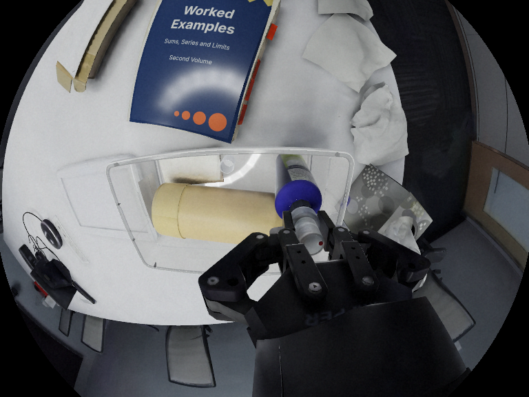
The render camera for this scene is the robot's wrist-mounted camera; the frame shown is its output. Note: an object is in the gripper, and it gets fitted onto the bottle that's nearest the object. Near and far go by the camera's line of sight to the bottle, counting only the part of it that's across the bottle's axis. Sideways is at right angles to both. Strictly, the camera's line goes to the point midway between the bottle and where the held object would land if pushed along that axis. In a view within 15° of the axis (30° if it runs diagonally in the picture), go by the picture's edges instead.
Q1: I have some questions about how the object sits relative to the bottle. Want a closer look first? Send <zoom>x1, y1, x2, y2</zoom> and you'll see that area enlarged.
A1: <zoom>240, 180, 340, 280</zoom>
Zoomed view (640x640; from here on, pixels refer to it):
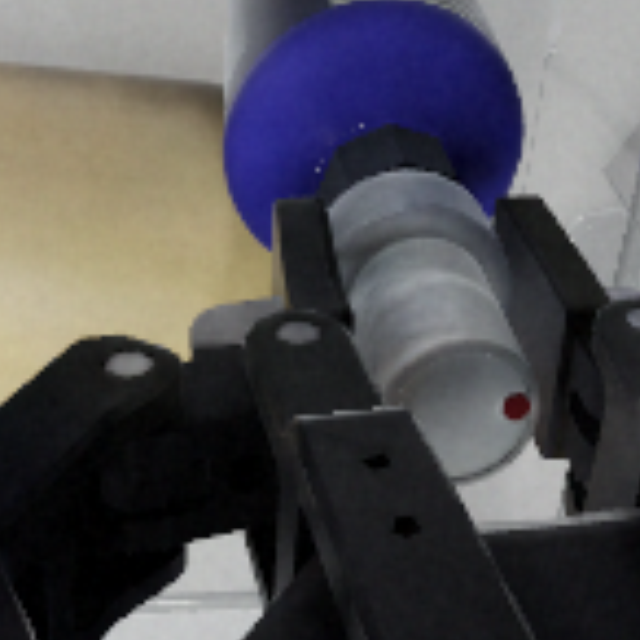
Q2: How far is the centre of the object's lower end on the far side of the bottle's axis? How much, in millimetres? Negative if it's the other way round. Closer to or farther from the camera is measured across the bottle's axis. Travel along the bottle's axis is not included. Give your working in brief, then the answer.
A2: Leading end at (402, 259), bottle at (402, 228)
Gap along the axis ≈ 4.7 mm
Pushed straight on, it lands at (395, 241)
Its miss has a component of 10.3 px farther from the camera
Scale that way ≈ 5.36 px/mm
Offset = 10.3 / 5.36 = 1.9 mm
Answer: +1.9
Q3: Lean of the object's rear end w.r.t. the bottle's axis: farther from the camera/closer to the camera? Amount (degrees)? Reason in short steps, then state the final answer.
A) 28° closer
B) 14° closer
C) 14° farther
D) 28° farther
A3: If it were straight, the object would be seen about 38° from end-on
It's seen about 24° from end-on
Its rear end leans 38 - 24 = 14° closer to the camera, so its leading end points farther from the camera
Answer: B
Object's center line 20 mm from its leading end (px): (428, 315)
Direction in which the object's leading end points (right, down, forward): [0.02, -0.25, 0.97]
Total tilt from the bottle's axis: 14°
